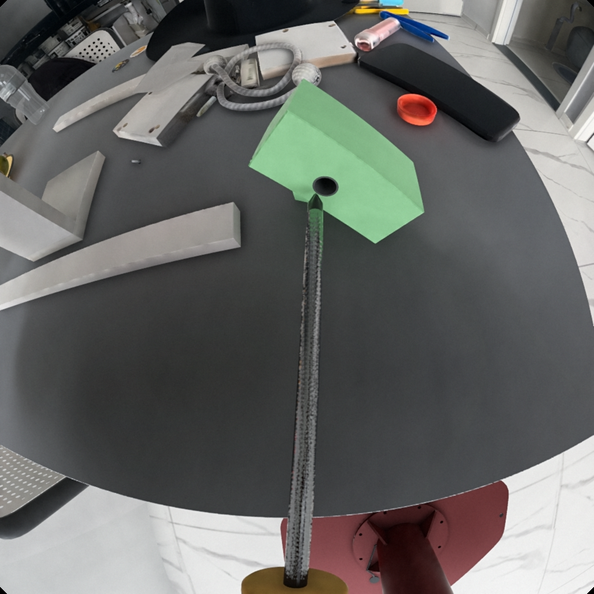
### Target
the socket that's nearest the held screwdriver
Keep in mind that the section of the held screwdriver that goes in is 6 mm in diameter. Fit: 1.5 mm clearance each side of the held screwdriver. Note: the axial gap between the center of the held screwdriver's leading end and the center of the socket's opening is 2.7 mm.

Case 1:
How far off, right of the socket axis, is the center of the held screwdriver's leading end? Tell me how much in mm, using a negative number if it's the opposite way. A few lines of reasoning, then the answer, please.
Leading end at (315, 194), socket at (325, 186)
Gap along the axis ≈ 2.7 mm
Pushed straight in, it lands at (316, 190)
Its miss has a component of 8.2 px left
Scale that way ≈ 2.46 px/mm
Offset = 8.2 / 2.46 = 3.3 mm
=> -3.3
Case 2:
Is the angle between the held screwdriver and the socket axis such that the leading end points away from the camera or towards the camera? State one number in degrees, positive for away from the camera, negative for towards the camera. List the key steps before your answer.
If it were straight, the held screwdriver would be seen about 40° from end-on
It's seen about 39° from end-on
Its tail end leans 40 - 39 = 1° towards the camera, so its leading end points away from the camera
=> 1
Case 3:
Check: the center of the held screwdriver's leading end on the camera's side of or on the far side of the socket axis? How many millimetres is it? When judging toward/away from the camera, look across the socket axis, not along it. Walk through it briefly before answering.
Leading end at (315, 194), socket at (325, 186)
Gap along the axis ≈ 2.7 mm
Pushed straight in, it lands at (316, 190)
Its miss has a component of 5.2 px away from the camera
Scale that way ≈ 1.87 px/mm
Offset = 5.2 / 1.87 = 2.8 mm
=> 2.8 mm to the far side
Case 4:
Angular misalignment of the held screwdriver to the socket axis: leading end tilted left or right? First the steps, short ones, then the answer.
Leading end at (315, 194)
50 mm back along its center line: (311, 303)
If it were straight, that would be at (296, 302)
The difference has a component of 15.4 px right
At about 3.33 px/mm, that's 15.4 / 3.33 = 4.6 mm
Its tail end leans asin(4.6 / 50) = 5° that way, so its leading end points left
=> left
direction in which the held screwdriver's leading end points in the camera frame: [0.06, -0.86, 0.50]
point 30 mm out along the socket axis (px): (317, 241)
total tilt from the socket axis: 5°
